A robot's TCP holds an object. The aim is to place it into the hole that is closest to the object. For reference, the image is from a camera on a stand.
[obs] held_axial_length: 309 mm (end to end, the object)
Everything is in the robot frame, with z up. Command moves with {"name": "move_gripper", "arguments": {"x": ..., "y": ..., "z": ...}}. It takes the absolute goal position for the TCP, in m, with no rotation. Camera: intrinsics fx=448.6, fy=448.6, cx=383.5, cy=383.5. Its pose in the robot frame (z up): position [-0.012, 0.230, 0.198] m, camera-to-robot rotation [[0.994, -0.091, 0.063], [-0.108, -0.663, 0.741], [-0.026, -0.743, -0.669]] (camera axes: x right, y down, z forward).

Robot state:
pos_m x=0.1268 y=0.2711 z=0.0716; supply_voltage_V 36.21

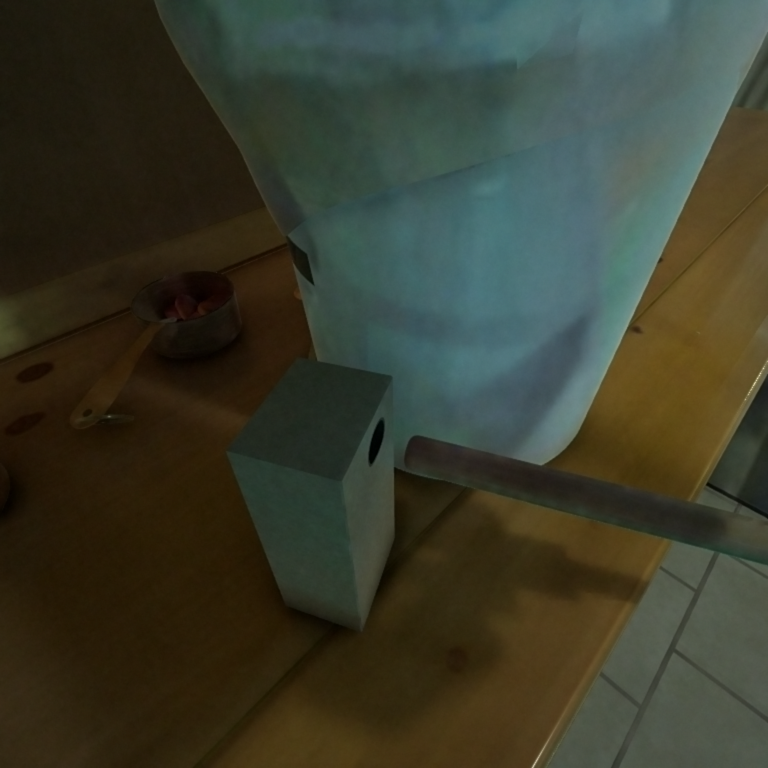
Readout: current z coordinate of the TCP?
0.0716 m

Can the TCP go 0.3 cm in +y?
{"name": "move_gripper", "arguments": {"x": 0.1268, "y": 0.2741, "z": 0.0716}}
